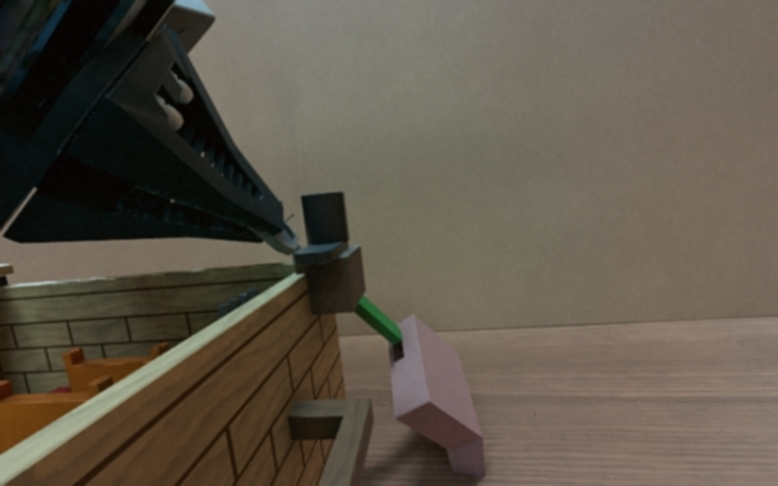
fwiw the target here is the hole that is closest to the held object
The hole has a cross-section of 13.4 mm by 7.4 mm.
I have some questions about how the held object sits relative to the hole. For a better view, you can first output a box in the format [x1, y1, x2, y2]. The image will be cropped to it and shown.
[320, 260, 430, 370]
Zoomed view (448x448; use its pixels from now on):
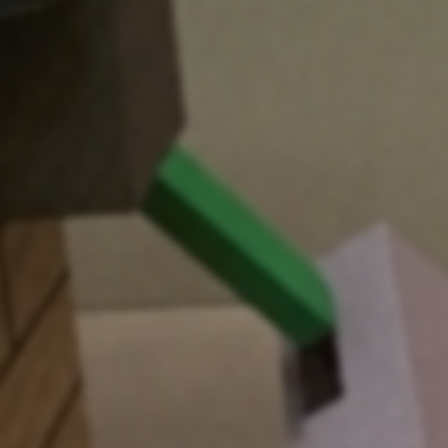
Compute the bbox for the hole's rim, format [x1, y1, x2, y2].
[295, 319, 345, 420]
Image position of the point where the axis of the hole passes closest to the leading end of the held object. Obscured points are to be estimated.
(303, 357)
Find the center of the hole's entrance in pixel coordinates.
(319, 369)
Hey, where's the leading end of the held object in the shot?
(319, 317)
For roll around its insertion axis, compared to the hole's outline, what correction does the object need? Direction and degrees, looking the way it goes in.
Clockwise 7°
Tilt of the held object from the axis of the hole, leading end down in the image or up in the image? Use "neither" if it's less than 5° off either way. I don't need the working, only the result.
neither
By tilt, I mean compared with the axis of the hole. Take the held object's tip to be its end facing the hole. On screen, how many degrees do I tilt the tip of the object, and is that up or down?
3°, up
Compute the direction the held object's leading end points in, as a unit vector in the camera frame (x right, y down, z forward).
[0.64, 0.66, 0.40]
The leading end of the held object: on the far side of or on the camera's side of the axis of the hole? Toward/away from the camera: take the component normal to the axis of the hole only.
far side
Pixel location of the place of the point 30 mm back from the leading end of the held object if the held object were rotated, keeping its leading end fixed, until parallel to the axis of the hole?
(181, 210)
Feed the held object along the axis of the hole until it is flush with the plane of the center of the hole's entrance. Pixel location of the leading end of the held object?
(335, 329)
